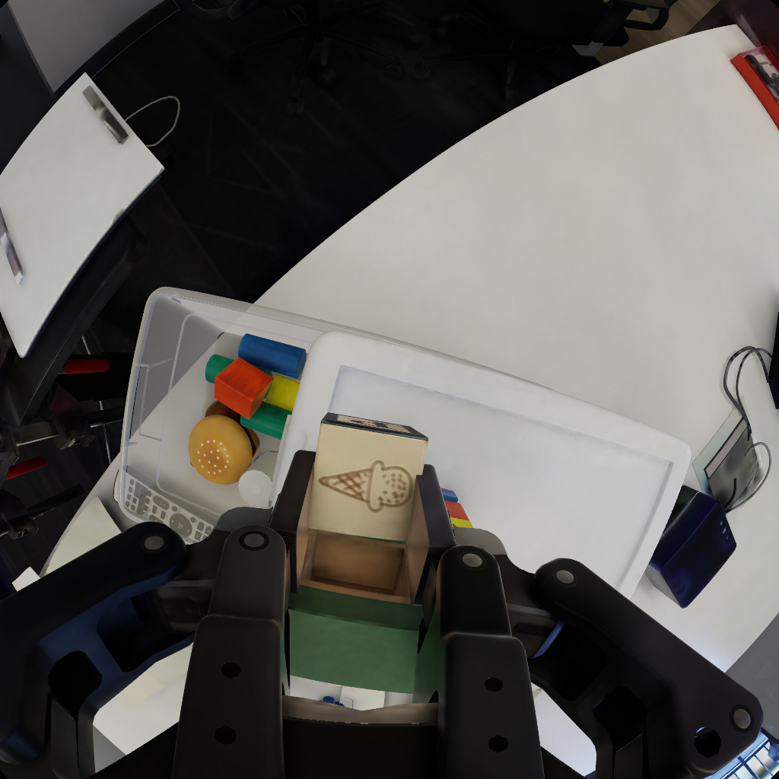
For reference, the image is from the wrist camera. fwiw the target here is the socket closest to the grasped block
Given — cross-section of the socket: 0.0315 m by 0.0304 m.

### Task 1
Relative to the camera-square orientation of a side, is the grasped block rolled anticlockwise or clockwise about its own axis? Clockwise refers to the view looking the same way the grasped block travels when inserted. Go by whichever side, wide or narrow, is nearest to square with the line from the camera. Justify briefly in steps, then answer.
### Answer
Across its leading end, its midline runs from (309, 512) to (402, 525)
Square to the camera, that would run from (310, 510) to (402, 527)
So it's rolled about 5° anticlockwise
Answer: anticlockwise
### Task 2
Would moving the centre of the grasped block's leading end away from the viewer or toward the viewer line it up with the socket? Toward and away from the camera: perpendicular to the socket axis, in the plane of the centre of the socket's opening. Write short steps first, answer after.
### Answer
Leading end at (356, 519), socket at (358, 562)
Gap along the axis ≈ 13.2 mm
Pushed straight in, it lands at (349, 555)
Its miss has a component of 5.9 px away from the viewer
Scale that way ≈ 1.54 px/mm
Offset = 5.9 / 1.54 = 3.8 mm
Answer: toward
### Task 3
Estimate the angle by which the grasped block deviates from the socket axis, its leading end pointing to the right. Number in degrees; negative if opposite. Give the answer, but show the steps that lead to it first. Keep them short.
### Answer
Leading end at (356, 519)
30 mm back along its center line: (372, 426)
If it were straight, that would be at (373, 428)
The difference has a component of 1.6 px to the left
At about 3.36 px/mm, that's 1.6 / 3.36 = 0.5 mm
Its tail end leans asin(0.5 / 30) = 1° that way, so its leading end points to the right
Answer: 1
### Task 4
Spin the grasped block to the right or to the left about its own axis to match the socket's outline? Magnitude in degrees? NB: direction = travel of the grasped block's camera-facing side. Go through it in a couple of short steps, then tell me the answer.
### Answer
Across its leading end, its midline runs from (309, 512) to (402, 525)
Matched to the socket, that would run from (310, 510) to (402, 527)
So it's rolled about 5° to the right
Answer: 5° left
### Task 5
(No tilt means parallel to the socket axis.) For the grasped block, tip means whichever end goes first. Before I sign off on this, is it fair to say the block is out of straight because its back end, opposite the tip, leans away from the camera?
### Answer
Yes
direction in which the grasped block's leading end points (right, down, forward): [-0.18, 0.98, -0.01]
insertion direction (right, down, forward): [-0.19, 0.98, 0.07]
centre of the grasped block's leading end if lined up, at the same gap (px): (365, 526)
